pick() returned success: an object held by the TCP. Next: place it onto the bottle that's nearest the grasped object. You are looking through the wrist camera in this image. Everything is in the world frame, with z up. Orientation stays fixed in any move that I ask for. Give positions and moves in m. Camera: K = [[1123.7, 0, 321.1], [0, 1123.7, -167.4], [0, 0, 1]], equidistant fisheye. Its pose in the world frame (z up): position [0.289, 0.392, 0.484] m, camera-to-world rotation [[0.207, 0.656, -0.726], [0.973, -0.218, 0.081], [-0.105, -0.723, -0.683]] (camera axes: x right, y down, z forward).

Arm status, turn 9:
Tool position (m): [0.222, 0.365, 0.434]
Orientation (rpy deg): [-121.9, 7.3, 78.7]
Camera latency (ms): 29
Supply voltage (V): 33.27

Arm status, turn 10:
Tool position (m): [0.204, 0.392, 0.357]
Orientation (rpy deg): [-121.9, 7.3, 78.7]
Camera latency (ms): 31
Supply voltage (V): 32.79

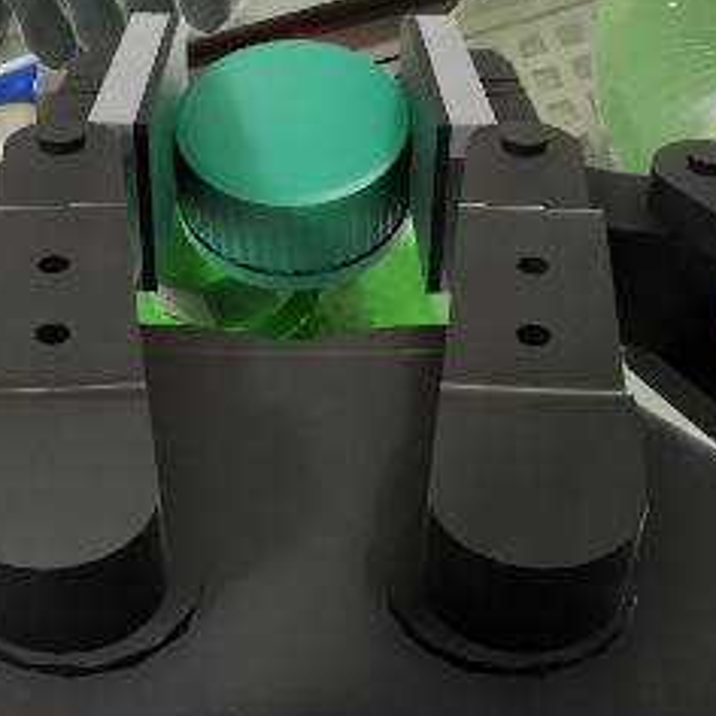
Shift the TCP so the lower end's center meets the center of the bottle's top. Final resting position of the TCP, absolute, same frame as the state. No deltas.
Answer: [0.200, 0.379, 0.351]
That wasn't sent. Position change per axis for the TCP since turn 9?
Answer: [-0.018, 0.027, -0.077]
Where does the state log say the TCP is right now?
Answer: [0.204, 0.392, 0.357]
